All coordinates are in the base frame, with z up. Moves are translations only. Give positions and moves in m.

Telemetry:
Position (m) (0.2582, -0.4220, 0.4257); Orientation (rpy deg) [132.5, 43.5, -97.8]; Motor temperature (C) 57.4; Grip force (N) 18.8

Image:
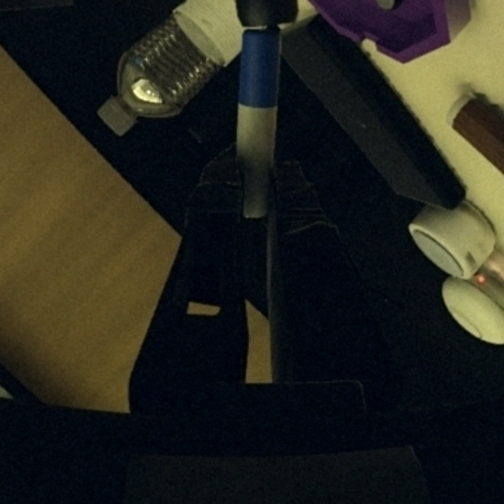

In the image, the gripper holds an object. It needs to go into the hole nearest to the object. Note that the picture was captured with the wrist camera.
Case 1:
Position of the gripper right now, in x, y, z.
(0.2582, -0.4220, 0.4257)
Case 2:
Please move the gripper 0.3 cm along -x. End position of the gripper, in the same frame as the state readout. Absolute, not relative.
(0.2552, -0.4220, 0.4257)
